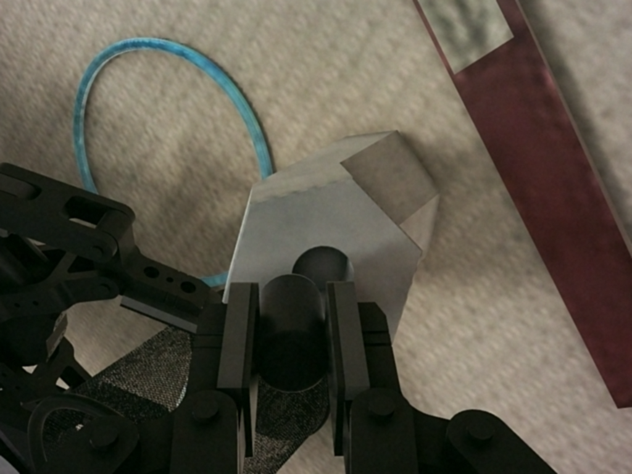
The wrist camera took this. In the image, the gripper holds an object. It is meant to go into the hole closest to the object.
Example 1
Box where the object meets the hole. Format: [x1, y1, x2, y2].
[170, 220, 360, 410]
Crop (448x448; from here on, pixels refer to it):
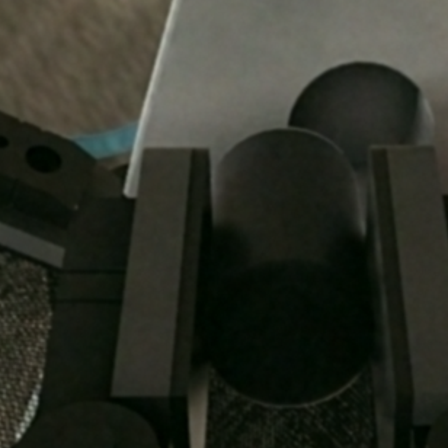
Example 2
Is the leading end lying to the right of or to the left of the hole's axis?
Left
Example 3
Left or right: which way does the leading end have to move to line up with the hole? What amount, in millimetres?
10 mm right
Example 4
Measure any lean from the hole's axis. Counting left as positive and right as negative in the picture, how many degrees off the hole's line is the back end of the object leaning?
2.7°
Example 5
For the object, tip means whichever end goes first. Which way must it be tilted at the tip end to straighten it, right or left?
left
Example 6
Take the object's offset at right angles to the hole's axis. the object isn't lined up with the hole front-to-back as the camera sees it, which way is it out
back, away from the camera
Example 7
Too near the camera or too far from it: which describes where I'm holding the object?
Too far from it.
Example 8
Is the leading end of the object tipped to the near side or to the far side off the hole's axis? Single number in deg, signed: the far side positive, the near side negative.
-12.4
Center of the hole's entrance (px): (360, 134)
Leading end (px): (283, 188)
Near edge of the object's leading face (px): (269, 123)
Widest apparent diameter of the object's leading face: 148 px
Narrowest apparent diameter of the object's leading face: 128 px
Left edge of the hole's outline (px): (287, 147)
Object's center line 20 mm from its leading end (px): (287, 280)
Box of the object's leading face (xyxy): [209, 122, 357, 251]
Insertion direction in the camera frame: [-0.06, -0.20, 0.98]
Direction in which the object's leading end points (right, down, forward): [-0.05, -0.41, 0.91]
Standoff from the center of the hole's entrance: 10 mm
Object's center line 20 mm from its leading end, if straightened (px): (288, 242)
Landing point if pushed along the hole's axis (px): (281, 164)
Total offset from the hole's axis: 11 mm
